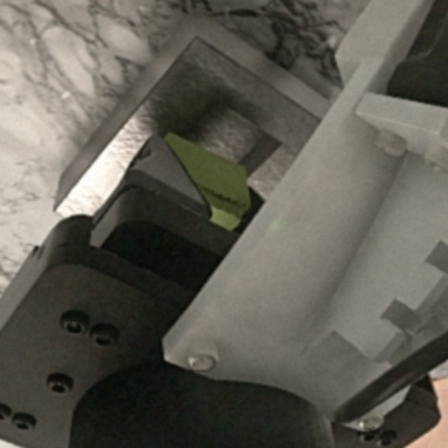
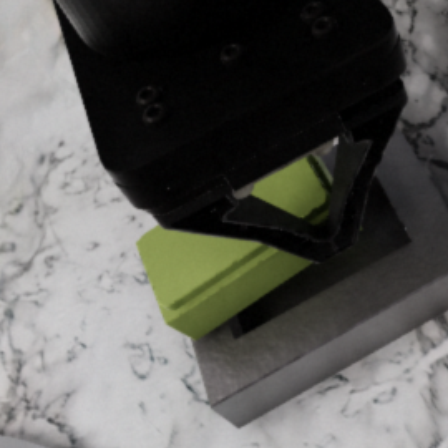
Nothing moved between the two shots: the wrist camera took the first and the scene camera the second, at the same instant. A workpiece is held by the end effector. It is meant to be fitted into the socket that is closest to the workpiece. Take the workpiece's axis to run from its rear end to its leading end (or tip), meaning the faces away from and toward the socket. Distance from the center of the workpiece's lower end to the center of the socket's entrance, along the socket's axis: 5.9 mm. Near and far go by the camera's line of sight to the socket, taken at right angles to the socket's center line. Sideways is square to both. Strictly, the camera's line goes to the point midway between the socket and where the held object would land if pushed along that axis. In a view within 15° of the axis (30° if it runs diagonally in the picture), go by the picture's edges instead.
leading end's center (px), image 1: (159, 203)
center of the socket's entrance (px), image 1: (192, 179)
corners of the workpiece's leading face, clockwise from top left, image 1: (169, 131), (246, 167), (151, 261), (81, 235)
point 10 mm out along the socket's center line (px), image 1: (193, 197)
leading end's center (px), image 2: (261, 246)
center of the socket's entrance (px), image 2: (307, 250)
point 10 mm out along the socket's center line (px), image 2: (297, 236)
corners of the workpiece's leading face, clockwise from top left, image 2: (164, 262), (321, 158), (363, 229), (195, 341)
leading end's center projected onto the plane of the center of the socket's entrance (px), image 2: (267, 254)
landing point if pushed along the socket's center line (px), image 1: (159, 193)

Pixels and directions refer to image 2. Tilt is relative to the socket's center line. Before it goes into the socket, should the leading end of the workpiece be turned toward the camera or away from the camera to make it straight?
toward

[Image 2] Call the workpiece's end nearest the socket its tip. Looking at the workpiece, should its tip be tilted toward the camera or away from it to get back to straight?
toward

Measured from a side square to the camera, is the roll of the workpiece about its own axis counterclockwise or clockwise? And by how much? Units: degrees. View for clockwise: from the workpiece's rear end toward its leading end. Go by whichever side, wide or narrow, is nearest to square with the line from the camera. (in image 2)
19.3 degrees clockwise

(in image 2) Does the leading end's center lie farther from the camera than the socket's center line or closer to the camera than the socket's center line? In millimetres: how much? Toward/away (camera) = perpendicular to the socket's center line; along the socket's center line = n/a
8.6 mm farther

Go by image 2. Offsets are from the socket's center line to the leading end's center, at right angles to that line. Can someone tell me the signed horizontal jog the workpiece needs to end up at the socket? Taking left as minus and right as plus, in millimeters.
+11.0 mm

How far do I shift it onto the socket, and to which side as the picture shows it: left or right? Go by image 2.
11.0 mm to the right

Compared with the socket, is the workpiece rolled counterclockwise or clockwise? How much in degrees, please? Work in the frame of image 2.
3.1 degrees counterclockwise

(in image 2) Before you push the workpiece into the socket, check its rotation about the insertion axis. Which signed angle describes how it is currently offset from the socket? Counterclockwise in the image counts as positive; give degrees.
+3.1°

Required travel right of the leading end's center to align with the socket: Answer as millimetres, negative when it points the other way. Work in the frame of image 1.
+12.4

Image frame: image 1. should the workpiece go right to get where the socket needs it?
yes

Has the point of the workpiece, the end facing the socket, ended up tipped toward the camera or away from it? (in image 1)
Toward the camera
